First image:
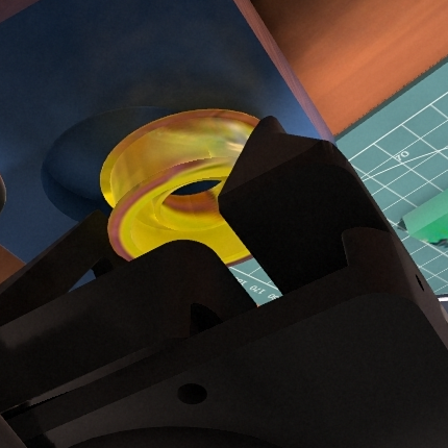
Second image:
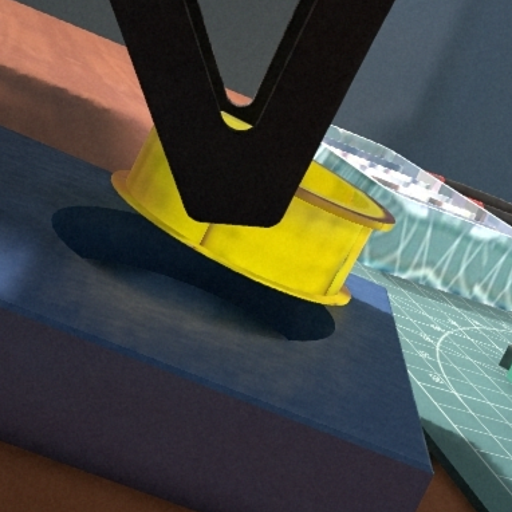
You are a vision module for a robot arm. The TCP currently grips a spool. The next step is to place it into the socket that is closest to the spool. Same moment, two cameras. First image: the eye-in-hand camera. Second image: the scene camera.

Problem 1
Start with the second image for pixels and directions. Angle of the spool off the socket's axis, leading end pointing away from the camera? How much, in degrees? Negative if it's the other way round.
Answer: -1

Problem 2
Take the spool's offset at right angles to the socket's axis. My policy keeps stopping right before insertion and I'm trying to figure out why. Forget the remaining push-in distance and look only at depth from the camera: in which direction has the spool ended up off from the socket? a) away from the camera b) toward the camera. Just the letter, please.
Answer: a

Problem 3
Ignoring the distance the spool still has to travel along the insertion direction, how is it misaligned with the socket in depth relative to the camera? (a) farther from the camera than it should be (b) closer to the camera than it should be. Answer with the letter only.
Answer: a

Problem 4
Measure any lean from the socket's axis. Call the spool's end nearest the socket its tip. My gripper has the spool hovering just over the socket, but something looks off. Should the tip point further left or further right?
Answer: Further right.

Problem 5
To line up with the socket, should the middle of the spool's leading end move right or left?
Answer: Left

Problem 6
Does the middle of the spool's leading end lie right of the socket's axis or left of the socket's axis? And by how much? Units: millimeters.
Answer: Right, 3.5 mm

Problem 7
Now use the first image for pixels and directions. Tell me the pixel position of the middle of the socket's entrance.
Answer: (135, 173)

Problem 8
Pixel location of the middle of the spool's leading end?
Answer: (191, 171)

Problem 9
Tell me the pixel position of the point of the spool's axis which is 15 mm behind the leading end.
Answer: (202, 217)

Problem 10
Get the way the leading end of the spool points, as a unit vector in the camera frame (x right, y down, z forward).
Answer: [-0.15, -0.80, 0.58]

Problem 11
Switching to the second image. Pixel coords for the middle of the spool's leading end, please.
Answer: (234, 237)

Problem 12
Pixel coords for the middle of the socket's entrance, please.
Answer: (199, 270)

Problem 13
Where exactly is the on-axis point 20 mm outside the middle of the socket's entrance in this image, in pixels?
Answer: (243, 163)

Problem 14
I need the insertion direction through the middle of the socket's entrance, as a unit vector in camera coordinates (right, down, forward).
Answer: [-0.41, 0.87, 0.26]

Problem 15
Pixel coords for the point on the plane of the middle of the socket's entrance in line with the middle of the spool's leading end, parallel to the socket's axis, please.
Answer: (226, 258)

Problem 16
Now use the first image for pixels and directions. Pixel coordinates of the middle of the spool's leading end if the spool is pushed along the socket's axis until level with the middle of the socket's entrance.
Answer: (189, 159)
